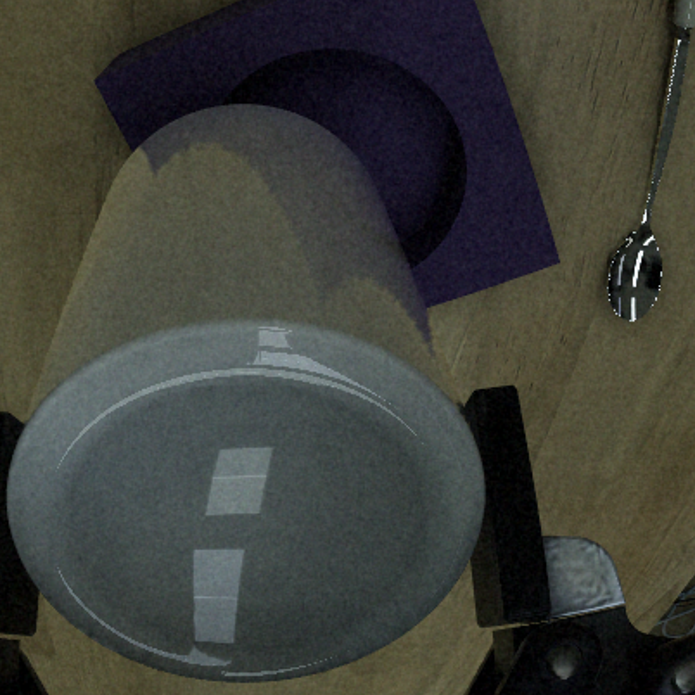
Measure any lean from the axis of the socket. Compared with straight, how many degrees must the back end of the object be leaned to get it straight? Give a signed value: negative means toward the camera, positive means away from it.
+14°

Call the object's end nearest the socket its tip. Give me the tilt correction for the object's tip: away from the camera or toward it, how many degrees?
Toward the camera, 14°

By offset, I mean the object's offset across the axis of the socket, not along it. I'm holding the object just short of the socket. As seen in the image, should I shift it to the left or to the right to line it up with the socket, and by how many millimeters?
To the right, 23.5 mm

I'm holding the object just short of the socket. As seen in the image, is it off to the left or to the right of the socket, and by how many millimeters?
To the left, 23.5 mm

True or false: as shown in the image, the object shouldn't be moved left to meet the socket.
True

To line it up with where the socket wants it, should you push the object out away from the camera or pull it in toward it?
Pull in

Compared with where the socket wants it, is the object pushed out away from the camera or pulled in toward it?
Pushed out

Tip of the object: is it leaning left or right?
Left.

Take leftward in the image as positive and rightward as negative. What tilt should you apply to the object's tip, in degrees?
-6°
